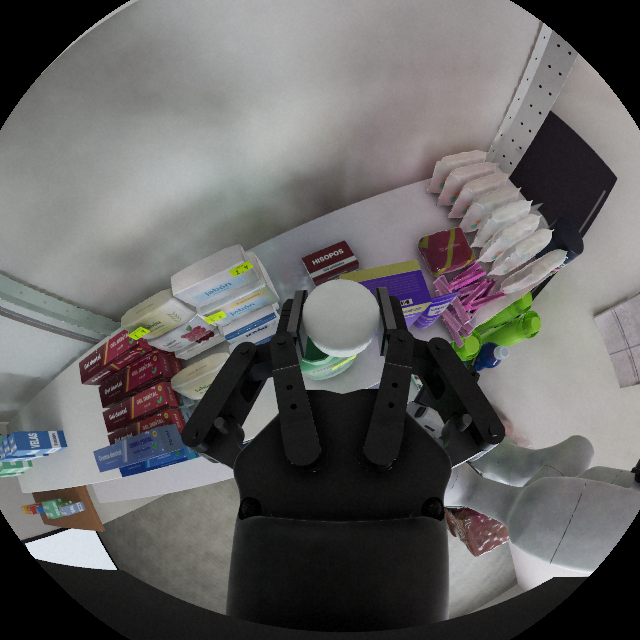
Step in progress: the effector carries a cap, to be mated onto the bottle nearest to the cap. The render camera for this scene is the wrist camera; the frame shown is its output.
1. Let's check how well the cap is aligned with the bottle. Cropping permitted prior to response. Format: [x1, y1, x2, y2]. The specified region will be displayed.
[270, 240, 470, 440]
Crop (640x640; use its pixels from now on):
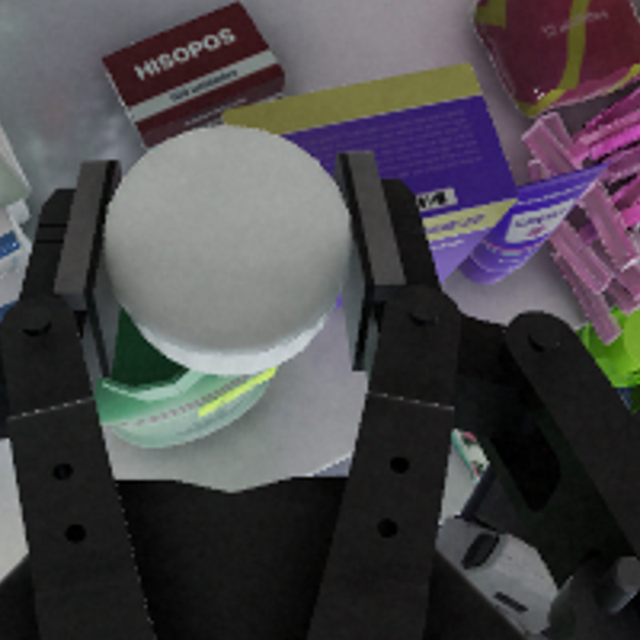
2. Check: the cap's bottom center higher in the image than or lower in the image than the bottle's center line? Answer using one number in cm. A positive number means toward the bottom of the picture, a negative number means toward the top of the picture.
-0.30
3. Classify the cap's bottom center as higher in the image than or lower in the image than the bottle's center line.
higher
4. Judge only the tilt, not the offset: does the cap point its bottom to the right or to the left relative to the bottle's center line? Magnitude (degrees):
0°
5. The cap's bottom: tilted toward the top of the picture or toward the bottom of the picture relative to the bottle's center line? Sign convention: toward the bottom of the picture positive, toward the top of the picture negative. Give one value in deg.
-2
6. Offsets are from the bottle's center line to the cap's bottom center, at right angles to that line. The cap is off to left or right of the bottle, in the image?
Right
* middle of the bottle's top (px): [138, 315]
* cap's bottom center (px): [229, 275]
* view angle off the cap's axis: 11°
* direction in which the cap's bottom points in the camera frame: [0.09, 0.21, 0.97]
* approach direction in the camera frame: [0.09, 0.24, 0.97]
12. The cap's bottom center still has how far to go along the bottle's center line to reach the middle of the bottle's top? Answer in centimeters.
Unclear from nearly end-on: about 2.00 to 4.10 cm. A side view would settle it.
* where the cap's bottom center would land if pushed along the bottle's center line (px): [231, 301]
